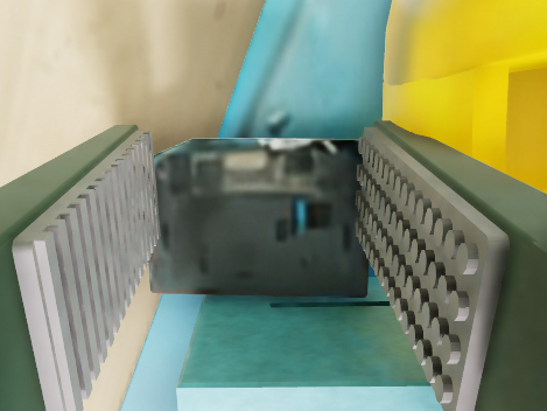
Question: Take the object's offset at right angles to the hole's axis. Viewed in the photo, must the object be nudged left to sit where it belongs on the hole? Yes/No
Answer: No
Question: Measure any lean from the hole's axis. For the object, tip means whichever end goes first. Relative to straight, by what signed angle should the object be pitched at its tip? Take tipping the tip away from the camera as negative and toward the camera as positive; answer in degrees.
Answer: -6°
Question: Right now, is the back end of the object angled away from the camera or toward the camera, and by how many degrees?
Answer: Away from the camera, 6 degrees
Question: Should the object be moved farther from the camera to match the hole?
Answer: No
